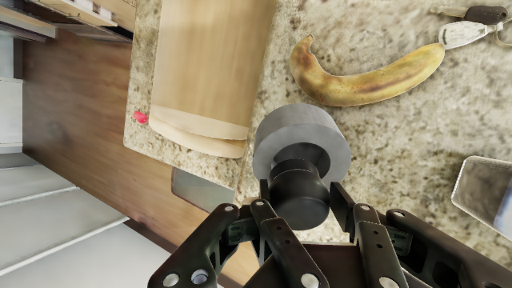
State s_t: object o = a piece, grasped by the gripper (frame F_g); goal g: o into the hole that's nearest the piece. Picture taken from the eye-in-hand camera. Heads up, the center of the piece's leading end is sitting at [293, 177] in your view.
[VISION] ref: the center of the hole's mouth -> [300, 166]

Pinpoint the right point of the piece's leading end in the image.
[318, 173]
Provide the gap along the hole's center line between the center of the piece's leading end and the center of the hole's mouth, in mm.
8.8
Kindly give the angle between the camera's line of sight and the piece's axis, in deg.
44
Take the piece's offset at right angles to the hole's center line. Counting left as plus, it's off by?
8.5 mm
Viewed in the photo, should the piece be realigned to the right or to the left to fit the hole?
Right
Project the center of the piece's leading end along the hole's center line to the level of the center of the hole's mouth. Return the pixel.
[292, 171]
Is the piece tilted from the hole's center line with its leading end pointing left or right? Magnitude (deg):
1 degree left
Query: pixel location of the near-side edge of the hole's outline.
[296, 142]
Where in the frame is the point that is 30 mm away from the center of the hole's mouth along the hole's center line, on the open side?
[305, 189]
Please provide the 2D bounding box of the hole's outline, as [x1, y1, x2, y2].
[271, 142, 330, 186]
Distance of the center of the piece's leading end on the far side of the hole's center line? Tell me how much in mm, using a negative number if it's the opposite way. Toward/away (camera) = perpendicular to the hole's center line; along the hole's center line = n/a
5.3
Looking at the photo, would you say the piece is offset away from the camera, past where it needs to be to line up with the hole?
Yes
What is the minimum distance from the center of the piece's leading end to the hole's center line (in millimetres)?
10.1
